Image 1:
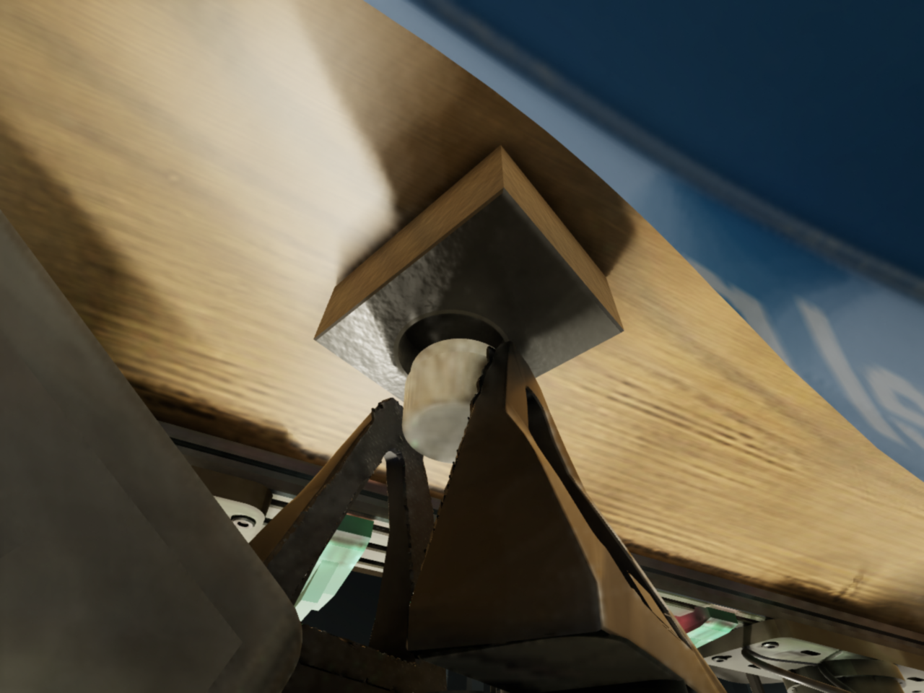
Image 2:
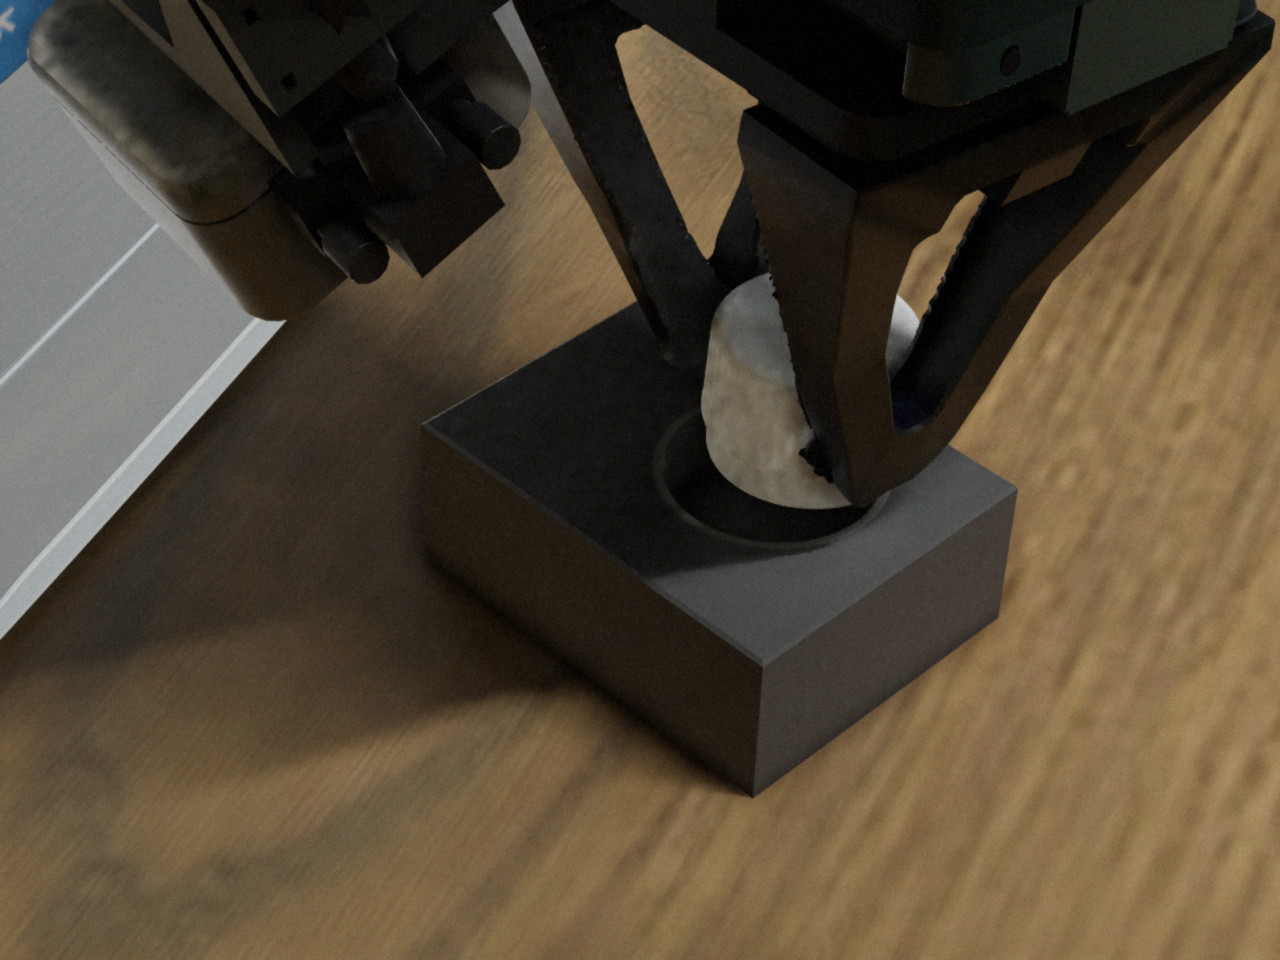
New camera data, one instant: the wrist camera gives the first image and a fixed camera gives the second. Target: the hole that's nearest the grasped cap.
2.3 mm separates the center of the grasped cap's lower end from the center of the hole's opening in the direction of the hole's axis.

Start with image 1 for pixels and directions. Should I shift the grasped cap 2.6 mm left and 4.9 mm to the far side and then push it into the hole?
Not yet. That move goes the wrong way. Move the grasped cap 2.6 mm left and 4.9 mm to the near side. Then push it straight in.
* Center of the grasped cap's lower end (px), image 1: (460, 374)
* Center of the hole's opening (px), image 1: (452, 356)
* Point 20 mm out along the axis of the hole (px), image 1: (448, 411)
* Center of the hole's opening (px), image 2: (772, 468)
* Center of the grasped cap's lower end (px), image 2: (807, 444)
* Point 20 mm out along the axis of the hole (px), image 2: (781, 357)
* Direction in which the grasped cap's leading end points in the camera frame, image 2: [-0.03, 0.76, 0.64]
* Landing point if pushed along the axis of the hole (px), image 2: (806, 456)
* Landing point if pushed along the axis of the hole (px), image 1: (461, 369)
